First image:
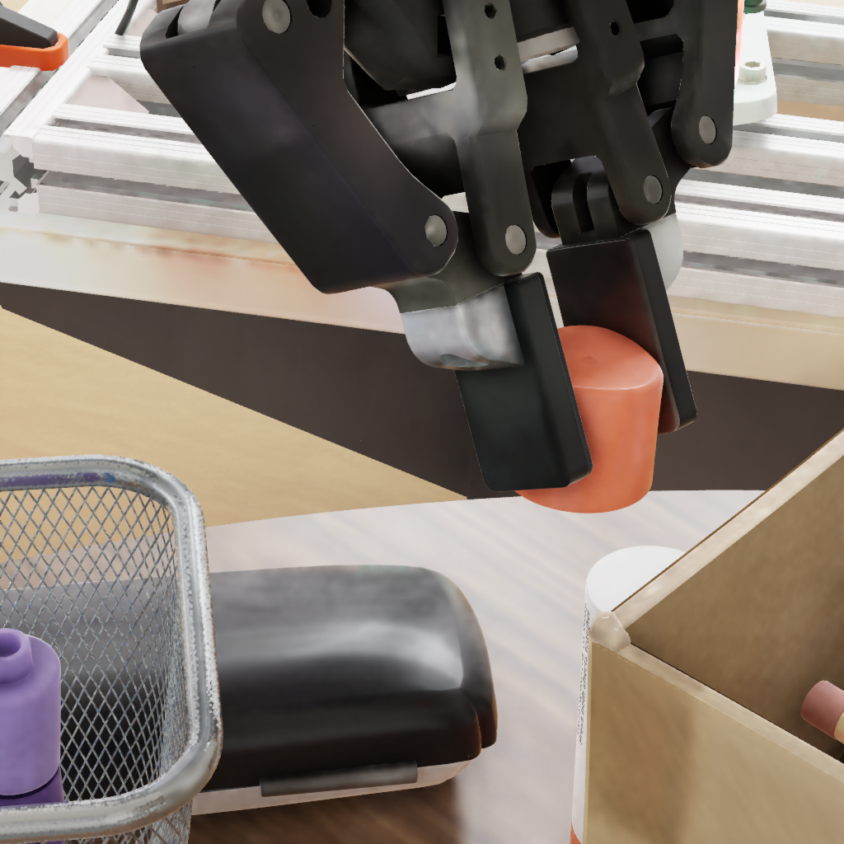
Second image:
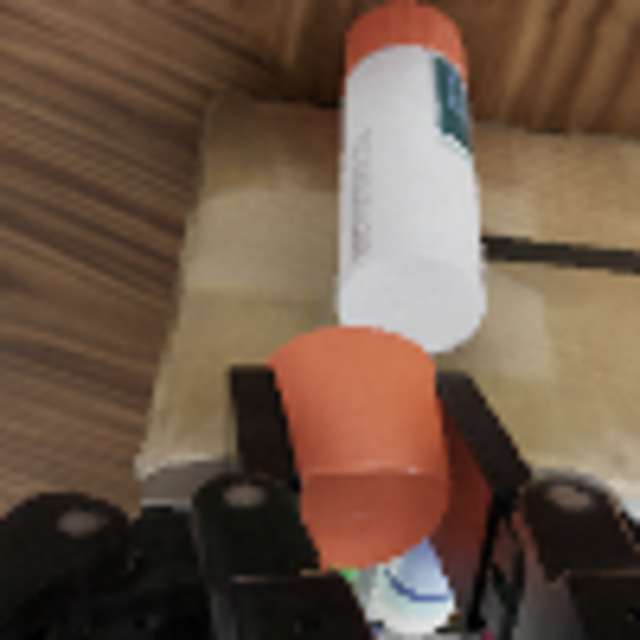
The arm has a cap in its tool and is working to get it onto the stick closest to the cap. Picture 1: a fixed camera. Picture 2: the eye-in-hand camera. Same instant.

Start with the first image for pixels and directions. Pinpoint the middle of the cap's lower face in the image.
[576, 474]
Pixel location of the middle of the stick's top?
[654, 586]
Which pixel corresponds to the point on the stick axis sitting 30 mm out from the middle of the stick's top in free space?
[663, 459]
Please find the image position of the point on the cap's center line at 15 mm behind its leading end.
[584, 404]
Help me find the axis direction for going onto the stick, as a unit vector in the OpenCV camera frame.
[-0.01, 0.82, 0.57]
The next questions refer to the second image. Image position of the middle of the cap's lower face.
[346, 385]
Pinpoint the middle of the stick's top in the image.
[411, 308]
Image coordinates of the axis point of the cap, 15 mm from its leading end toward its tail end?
[353, 466]
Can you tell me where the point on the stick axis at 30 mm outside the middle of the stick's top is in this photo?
[411, 447]
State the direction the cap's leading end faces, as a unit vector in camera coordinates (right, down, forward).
[0.03, -0.76, 0.65]
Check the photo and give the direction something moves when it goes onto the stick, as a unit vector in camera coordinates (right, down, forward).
[0.13, -0.77, 0.63]
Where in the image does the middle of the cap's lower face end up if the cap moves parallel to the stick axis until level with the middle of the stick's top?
[351, 257]
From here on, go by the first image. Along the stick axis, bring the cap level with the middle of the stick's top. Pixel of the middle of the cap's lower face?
[570, 591]
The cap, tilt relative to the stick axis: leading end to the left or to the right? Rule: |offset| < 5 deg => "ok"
ok
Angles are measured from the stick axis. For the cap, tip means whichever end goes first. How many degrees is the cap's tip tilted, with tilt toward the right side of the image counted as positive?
-2.3°
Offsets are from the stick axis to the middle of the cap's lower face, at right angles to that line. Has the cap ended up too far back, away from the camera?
No
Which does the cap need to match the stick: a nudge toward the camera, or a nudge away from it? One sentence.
It needs a nudge away from the camera.
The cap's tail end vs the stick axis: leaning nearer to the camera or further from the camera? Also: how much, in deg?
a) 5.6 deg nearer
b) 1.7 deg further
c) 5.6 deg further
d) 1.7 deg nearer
c
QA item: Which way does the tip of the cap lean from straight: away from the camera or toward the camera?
The tip leans 5.6° toward the camera.
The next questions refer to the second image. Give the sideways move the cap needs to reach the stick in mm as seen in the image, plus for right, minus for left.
+10.4 mm
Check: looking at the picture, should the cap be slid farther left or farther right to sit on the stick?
Farther right
